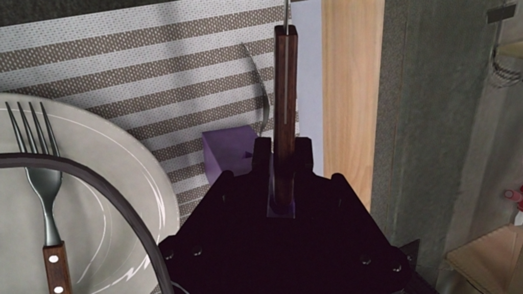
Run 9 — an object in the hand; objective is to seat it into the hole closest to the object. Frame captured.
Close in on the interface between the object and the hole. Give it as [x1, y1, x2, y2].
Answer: [230, 110, 360, 240]
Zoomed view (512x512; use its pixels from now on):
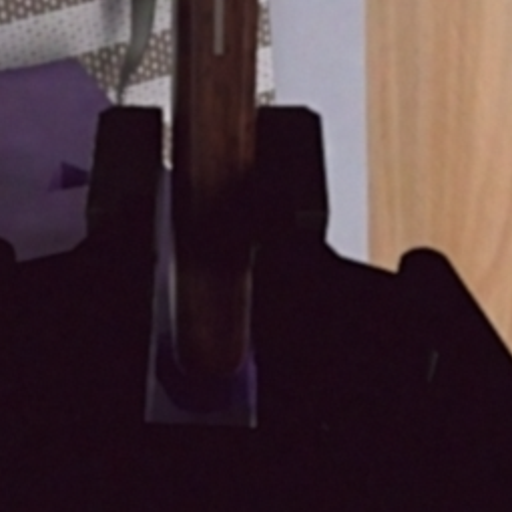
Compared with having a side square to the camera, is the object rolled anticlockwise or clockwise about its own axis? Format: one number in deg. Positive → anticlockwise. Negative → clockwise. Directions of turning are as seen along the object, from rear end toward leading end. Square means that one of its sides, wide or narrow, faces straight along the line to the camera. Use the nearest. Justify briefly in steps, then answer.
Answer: Across its leading end, its midline runs from (177, 349) to (237, 347)
Square to the camera, that would run from (177, 347) to (237, 349)
So it's rolled about 5° anticlockwise
Final answer: 5
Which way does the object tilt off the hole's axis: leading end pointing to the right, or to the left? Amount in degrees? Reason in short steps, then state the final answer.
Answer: Leading end at (207, 348)
50 mm back along its center line: (214, 51)
If it were straight, that would be at (217, 16)
The difference has a component of 2.0 px to the left
At about 8.22 px/mm, that's 2.0 / 8.22 = 0.2 mm
Its rear end leans asin(0.2 / 50) = 0° that way
Final answer: 0 deg
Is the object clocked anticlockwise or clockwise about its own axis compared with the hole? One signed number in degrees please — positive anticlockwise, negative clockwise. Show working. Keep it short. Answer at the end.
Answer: Across its leading end, its midline runs from (177, 349) to (237, 347)
Matched to the hole, that would run from (179, 356) to (235, 340)
So it's rolled about 19° clockwise
Final answer: -19
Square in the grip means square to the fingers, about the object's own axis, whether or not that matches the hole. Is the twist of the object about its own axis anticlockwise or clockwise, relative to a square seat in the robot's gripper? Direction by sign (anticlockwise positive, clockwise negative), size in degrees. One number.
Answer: 5
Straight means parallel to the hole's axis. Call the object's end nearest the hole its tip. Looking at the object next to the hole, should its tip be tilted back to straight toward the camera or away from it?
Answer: Its tip should be tilted back toward the camera.
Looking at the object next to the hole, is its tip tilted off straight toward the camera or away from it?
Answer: Its tip is tilted off away from the camera.
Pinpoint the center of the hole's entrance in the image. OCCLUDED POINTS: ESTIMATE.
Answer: (204, 366)
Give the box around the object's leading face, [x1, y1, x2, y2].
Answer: [175, 312, 239, 385]
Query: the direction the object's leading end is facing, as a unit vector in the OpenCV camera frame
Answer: [0.02, 0.80, 0.60]
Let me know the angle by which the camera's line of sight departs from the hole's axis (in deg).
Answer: 54 deg
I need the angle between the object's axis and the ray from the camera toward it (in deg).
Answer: 44 deg
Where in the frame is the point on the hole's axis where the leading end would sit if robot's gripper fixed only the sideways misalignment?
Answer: (205, 346)
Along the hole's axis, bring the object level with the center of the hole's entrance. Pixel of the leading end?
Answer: (206, 368)
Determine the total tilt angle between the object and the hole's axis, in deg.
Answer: 11 deg
